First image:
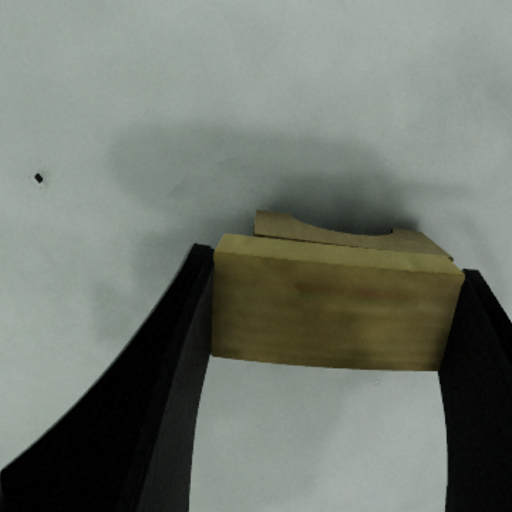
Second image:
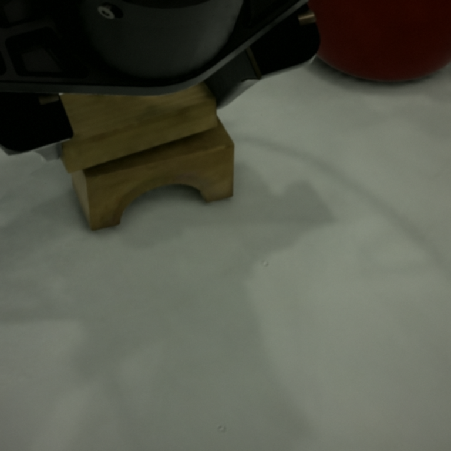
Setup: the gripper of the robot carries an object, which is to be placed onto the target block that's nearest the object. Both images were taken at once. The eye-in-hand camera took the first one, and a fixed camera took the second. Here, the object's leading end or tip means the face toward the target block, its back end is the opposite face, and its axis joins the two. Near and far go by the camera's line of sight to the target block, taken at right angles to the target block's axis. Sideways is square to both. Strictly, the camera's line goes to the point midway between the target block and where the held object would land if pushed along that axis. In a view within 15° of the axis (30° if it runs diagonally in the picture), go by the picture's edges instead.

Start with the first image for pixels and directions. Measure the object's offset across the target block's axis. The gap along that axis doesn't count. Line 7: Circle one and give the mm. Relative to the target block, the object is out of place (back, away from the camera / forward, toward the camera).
Forward, toward the camera, 5 mm
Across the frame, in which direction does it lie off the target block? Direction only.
left
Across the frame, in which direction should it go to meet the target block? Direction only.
right
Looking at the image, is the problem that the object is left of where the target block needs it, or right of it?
It's left of it.
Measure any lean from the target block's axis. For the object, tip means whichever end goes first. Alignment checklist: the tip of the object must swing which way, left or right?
left
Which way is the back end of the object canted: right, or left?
It's canted left.
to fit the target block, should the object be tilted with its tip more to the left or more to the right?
left
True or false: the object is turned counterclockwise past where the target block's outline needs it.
True
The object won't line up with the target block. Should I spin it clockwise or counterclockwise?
Spin it 3° clockwise.
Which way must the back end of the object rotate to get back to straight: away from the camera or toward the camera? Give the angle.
Away from the camera, 2°
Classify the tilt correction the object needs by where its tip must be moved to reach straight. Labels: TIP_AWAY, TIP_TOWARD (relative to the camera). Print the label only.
TIP_TOWARD
